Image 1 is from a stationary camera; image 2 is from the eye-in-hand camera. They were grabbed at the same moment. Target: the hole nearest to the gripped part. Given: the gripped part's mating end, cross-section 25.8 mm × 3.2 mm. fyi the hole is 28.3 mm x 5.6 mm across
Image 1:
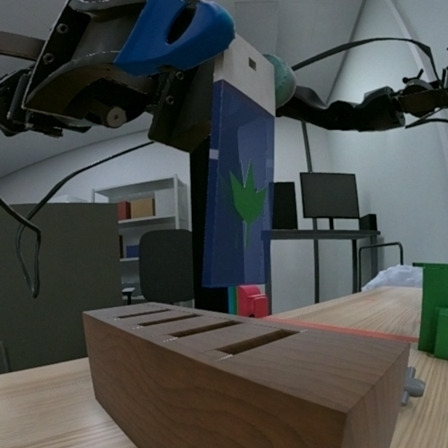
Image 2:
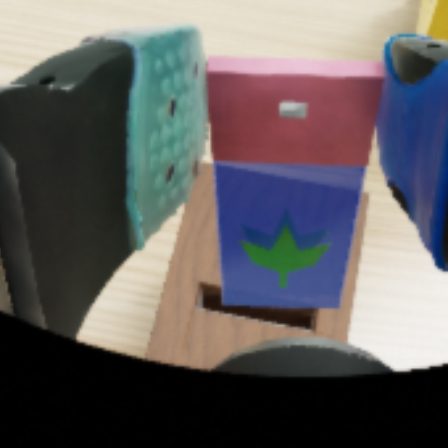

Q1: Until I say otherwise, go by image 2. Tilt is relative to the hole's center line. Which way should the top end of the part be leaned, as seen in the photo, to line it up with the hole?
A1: Right

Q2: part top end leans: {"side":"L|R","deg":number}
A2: {"side":"L","deg":3.0}

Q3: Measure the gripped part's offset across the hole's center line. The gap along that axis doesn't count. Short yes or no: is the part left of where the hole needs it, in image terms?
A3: No

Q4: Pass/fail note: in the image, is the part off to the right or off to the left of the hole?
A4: Off to the right

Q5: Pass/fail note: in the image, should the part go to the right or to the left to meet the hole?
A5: To the left

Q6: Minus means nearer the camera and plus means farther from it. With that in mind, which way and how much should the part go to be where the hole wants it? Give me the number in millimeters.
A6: +3 mm

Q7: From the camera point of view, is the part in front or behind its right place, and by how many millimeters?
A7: In front, 3 mm

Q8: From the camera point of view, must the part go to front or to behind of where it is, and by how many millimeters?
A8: To behind, 3 mm

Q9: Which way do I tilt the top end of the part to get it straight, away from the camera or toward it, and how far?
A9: Toward the camera, 5.8 degrees

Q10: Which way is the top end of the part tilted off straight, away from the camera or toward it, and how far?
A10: Away from the camera, 5.8 degrees

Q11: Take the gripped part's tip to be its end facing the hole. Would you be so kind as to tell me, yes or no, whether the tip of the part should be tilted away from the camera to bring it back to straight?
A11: Yes

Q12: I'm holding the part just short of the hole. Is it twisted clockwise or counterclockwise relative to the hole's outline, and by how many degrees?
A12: Counterclockwise, 8.7 degrees.

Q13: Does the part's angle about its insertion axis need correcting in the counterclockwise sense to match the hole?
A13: No.

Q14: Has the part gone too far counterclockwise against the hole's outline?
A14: Yes
